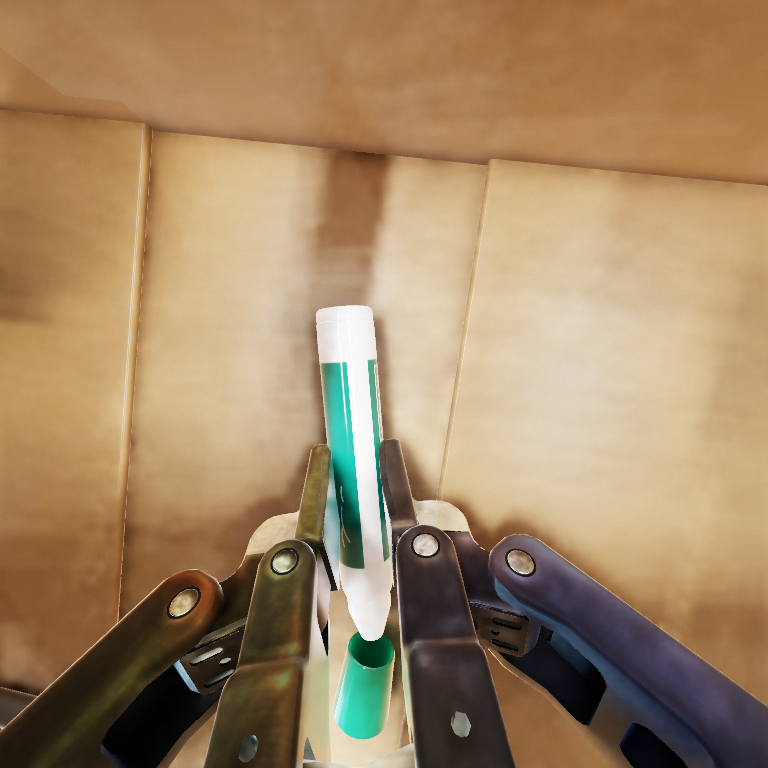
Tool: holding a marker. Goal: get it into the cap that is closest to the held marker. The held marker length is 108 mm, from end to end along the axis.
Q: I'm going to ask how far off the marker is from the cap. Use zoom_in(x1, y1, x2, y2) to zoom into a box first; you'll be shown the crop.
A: zoom_in(240, 480, 470, 710)
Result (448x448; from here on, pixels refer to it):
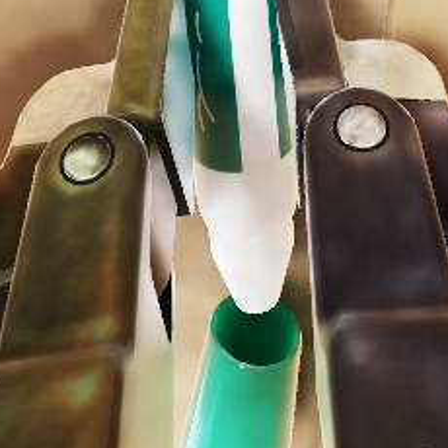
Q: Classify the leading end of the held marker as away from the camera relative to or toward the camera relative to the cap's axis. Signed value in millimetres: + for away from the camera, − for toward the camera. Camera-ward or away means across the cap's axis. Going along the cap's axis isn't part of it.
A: 1.5
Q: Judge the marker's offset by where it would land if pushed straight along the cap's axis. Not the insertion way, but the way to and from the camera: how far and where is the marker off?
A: 1.5 mm too far from the camera
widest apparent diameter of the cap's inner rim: 86 px
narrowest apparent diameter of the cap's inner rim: 70 px
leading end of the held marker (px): [257, 294]
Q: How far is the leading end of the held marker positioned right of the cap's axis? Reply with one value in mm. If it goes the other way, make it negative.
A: -0.7
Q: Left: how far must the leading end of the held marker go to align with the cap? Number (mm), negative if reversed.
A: -0.7
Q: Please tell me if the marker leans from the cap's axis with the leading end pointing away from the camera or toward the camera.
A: away
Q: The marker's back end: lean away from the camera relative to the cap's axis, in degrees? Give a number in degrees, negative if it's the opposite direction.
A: -2
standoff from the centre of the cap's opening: 4.8 mm
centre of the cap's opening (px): [255, 327]
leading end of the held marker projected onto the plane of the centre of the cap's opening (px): [252, 319]
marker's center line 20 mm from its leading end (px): [247, 187]
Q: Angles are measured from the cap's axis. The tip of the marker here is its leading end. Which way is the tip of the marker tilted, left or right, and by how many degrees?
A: Right, 14 degrees
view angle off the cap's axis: 48°
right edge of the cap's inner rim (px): [297, 337]
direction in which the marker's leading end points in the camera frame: [0.08, 0.99, 0.10]
